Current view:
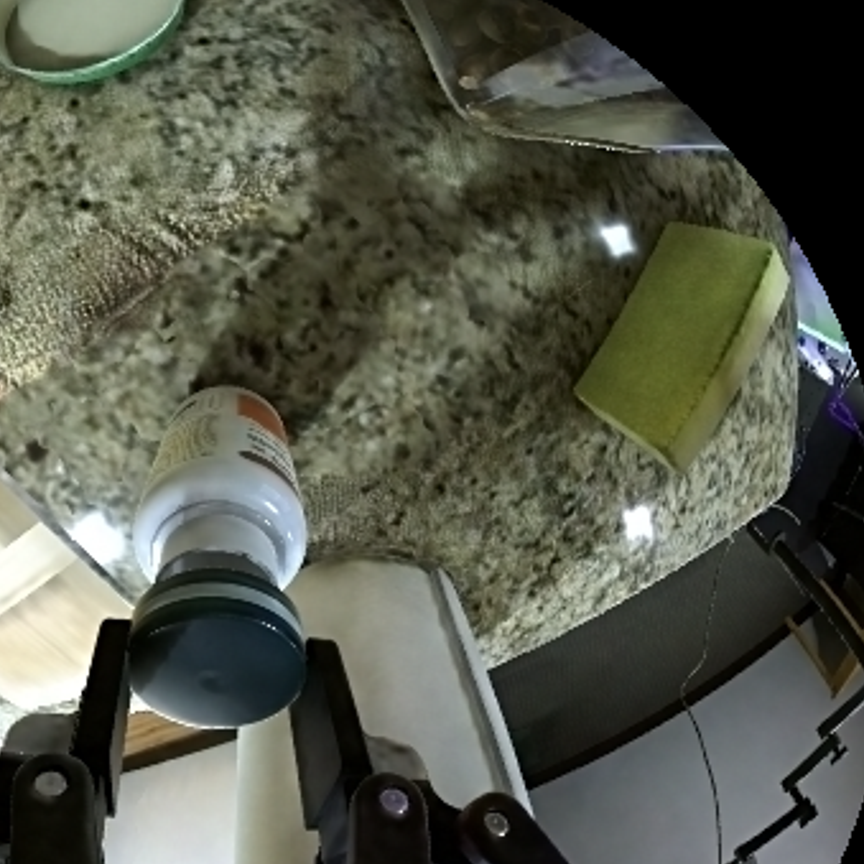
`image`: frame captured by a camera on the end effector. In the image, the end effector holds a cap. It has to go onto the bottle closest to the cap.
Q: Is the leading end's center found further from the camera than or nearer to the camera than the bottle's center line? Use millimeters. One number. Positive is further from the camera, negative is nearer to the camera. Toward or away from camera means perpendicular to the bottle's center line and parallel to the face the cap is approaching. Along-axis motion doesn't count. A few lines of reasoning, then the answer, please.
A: Leading end at (216, 635), bottle at (216, 598)
Gap along the axis ≈ 11.1 mm
Pushed straight on, it lands at (217, 603)
Its miss has a component of 4.7 px further from the camera
Scale that way ≈ 2.99 px/mm
Offset = 4.7 / 2.99 = 1.6 mm
Answer: 1.6
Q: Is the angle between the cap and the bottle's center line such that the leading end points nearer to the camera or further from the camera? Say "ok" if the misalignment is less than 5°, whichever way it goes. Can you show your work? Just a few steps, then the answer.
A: Leading end at (216, 635)
10 mm back along its center line: (214, 668)
If it were straight, that would be at (214, 668)
The difference has a component of 0.4 px nearer to the camera
At about 2.93 px/mm, that's 0.4 / 2.93 = 0.1 mm
Its tail end leans asin(0.1 / 10) = 1° that way, so its leading end points further from the camera
Answer: ok
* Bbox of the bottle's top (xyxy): [152, 546, 279, 642]
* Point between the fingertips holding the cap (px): (213, 658)
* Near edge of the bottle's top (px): (219, 546)
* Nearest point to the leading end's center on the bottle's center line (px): (214, 630)
